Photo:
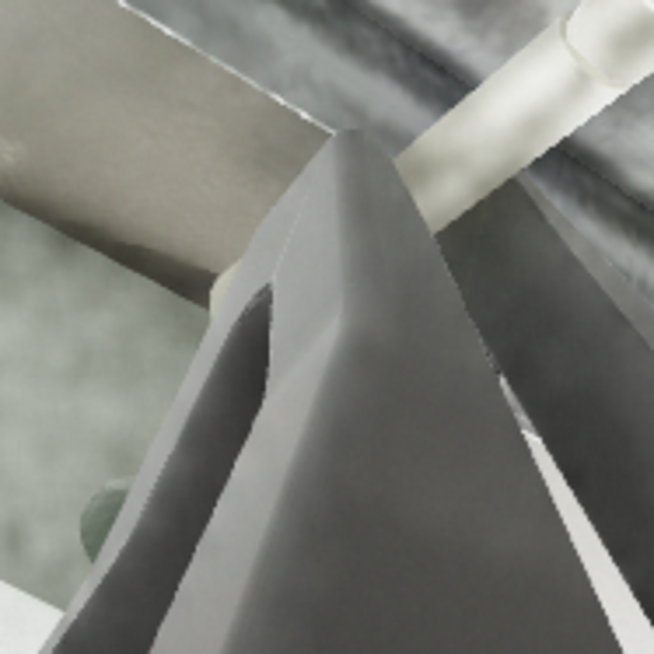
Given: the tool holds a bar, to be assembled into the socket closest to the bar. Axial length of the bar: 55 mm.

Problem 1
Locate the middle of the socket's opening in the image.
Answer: (150, 534)
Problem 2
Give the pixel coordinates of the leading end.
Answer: (256, 322)
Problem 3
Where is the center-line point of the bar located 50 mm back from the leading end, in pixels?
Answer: (604, 30)
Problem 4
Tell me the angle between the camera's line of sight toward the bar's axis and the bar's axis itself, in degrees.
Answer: 36.7°
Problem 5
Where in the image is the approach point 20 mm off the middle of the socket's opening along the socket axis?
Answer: (209, 455)
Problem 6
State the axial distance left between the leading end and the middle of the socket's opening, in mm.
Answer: 31.0 mm
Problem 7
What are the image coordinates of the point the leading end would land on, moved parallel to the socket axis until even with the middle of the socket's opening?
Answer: (160, 461)
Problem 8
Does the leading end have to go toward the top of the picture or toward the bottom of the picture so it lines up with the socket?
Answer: Down
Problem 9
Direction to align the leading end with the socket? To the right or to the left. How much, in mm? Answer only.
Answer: 0.0 mm
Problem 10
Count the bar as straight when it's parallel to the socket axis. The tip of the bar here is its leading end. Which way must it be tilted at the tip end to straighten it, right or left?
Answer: right
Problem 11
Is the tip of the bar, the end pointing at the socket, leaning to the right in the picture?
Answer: No
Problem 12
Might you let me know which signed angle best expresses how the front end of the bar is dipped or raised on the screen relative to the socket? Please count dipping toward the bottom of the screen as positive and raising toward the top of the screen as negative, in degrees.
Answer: -5.5°
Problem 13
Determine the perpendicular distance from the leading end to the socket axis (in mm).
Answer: 8.8 mm
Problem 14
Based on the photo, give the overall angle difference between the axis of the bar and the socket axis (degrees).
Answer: 9.4°
